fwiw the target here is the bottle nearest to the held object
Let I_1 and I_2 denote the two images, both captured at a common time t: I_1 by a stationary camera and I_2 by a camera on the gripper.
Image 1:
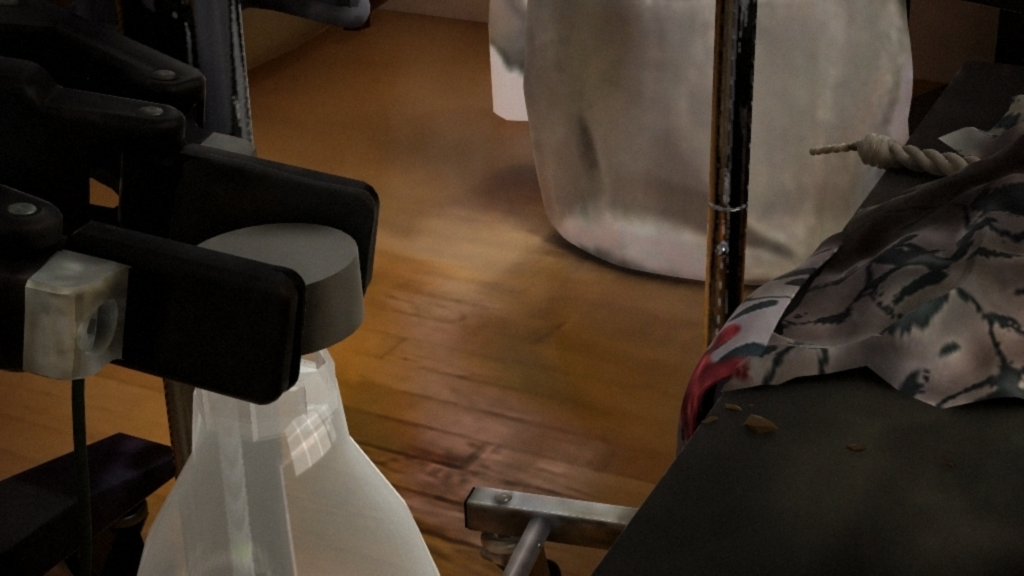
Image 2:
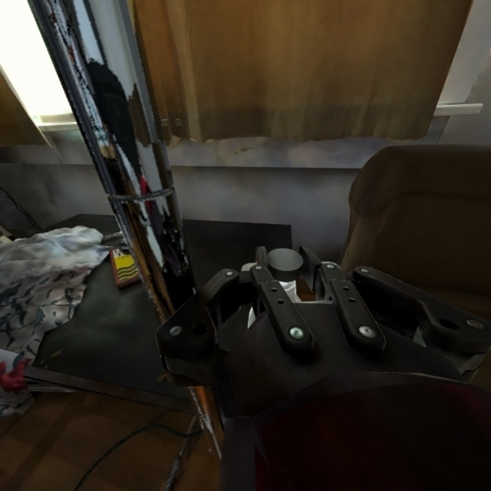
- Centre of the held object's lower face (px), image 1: [277, 321]
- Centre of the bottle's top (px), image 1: [263, 362]
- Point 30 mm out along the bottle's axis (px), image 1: [247, 200]
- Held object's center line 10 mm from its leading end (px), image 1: [270, 267]
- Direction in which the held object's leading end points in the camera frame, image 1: [0.06, 0.91, 0.41]
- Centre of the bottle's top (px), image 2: [281, 280]
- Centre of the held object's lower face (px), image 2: [283, 269]
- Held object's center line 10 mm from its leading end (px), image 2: [284, 260]
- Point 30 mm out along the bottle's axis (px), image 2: [284, 251]
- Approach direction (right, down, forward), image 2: [0.03, 0.85, 0.53]
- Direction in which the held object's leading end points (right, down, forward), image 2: [0.02, 0.82, 0.56]
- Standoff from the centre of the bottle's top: 8.8 mm
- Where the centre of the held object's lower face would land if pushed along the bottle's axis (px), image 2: [282, 277]
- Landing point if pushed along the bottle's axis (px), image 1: [281, 367]

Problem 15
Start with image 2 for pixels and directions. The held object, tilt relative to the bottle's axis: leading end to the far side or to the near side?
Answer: Far side

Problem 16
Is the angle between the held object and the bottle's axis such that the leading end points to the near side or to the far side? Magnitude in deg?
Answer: Far side, 2°

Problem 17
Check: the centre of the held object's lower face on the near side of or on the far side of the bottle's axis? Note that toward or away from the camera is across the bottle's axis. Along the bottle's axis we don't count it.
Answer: Far side
